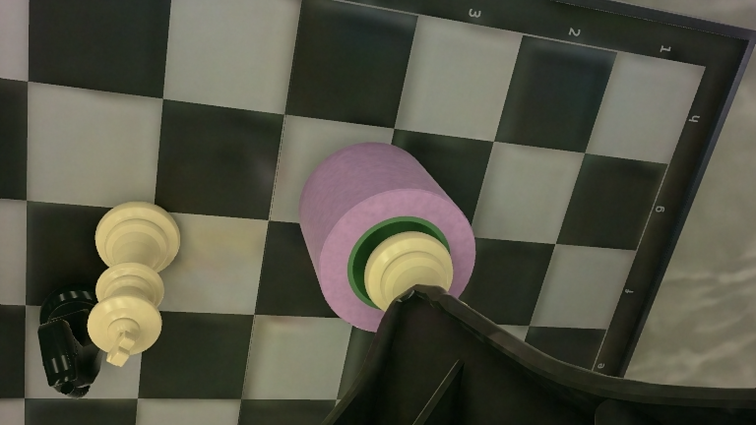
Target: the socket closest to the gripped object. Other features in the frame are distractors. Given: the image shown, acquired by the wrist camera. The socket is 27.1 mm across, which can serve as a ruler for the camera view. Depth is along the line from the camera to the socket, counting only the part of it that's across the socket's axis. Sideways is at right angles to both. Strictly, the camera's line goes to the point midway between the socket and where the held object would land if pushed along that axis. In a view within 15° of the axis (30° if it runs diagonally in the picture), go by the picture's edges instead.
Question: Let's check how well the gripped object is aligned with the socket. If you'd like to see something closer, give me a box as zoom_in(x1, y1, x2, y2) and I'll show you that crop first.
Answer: zoom_in(290, 200, 480, 390)
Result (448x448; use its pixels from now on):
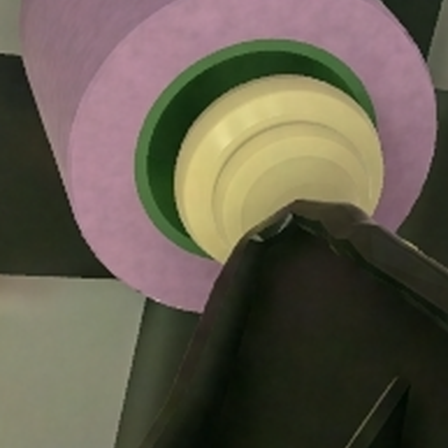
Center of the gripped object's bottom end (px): x=274, y=168
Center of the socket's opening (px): x=257, y=153
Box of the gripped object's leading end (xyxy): [172, 71, 374, 260]
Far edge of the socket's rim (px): x=304, y=234
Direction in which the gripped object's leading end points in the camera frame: [-0.22, -0.36, 0.91]
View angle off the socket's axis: 32.6 deg
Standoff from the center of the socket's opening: 1.1 mm
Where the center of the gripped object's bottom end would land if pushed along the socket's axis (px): x=272, y=163
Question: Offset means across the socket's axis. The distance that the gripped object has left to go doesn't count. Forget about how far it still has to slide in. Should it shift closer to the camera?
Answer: Yes
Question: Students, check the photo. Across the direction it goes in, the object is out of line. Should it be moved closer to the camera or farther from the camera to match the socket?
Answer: Closer
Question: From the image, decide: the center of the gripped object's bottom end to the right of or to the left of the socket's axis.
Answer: Right
